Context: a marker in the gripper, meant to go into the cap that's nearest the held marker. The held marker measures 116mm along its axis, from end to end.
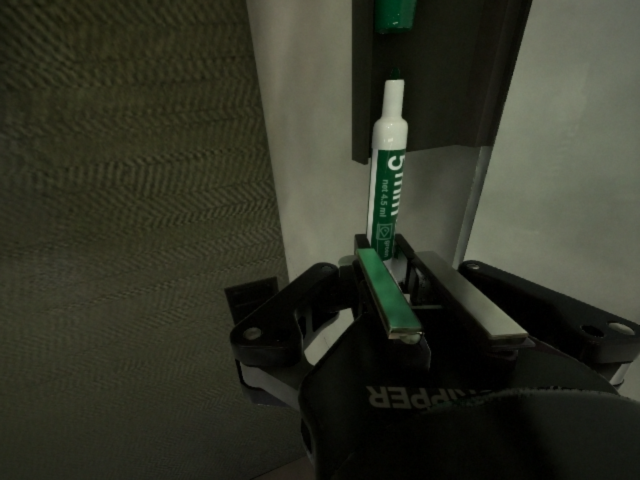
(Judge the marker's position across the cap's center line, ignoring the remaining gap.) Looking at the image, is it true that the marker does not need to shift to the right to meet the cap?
Yes
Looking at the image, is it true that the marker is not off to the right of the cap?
No
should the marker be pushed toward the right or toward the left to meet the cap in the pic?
toward the left
